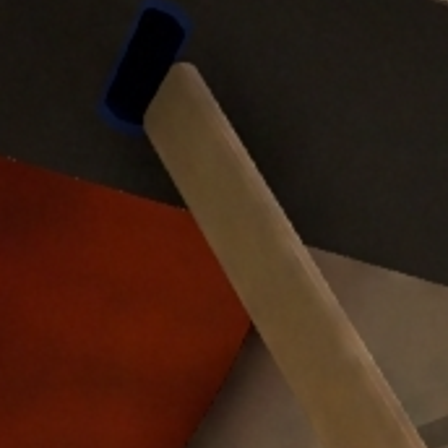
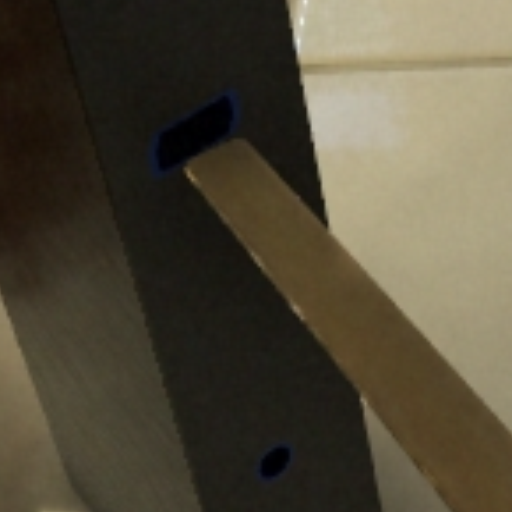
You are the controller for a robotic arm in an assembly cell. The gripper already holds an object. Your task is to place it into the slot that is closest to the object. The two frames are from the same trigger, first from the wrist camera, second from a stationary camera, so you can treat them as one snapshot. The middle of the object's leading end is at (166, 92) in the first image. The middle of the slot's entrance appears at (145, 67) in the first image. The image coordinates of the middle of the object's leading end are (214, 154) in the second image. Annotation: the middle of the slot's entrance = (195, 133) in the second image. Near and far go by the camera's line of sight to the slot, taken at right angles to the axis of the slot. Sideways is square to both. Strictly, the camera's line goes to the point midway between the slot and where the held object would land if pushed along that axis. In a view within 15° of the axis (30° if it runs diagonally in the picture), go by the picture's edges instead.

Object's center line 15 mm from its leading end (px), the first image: (249, 234)
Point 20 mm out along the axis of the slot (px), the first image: (300, 196)
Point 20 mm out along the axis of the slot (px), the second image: (368, 262)
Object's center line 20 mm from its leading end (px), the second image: (338, 313)
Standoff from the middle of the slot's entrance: 3.1 mm
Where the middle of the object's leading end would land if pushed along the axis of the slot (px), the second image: (191, 137)
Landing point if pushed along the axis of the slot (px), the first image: (143, 73)
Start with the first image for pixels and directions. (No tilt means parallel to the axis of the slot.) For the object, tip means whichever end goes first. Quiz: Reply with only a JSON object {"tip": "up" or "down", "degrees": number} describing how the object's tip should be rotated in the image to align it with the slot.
{"tip": "down", "degrees": 13}
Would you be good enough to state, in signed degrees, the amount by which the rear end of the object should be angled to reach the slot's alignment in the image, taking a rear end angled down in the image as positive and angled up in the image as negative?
-13°
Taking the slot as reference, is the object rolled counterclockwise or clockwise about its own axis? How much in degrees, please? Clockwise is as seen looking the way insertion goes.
2° counterclockwise
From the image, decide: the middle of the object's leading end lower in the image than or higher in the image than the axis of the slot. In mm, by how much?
0.4 mm lower
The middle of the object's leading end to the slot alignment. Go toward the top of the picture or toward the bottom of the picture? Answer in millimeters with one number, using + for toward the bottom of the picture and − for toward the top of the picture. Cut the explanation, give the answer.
-0.4
